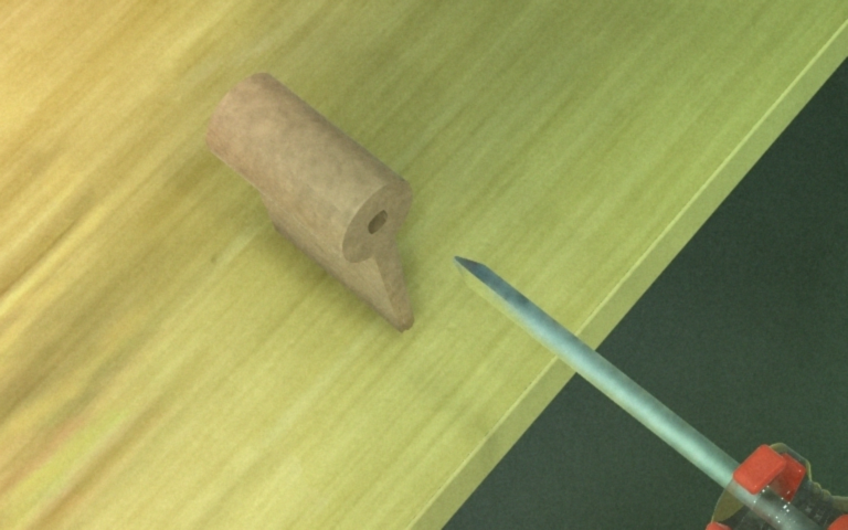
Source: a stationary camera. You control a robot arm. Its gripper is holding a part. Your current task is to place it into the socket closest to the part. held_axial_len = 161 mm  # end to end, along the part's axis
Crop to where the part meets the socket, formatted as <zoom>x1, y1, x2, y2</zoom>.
<zoom>310, 150, 550, 390</zoom>
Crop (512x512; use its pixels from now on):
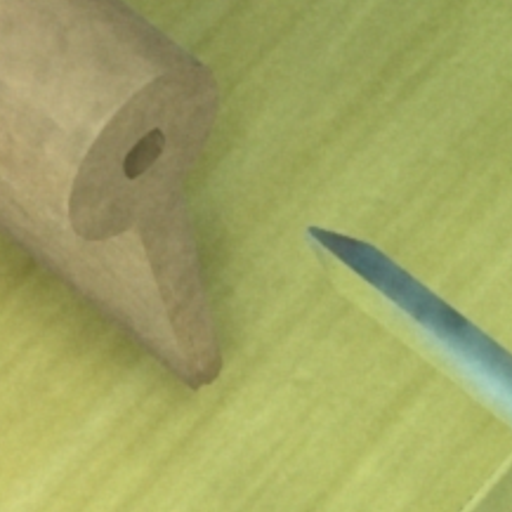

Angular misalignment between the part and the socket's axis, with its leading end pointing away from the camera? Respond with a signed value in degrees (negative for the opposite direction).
0

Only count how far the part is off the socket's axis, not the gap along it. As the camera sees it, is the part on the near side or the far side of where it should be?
the far side

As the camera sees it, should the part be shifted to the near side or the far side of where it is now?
the near side

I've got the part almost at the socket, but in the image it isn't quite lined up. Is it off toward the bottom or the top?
top
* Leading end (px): (308, 231)
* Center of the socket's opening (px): (144, 153)
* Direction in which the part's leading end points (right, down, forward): [-0.71, -0.56, 0.42]
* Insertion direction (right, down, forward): [-0.71, -0.56, 0.43]
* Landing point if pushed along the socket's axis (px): (174, 125)
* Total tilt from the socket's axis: 0°
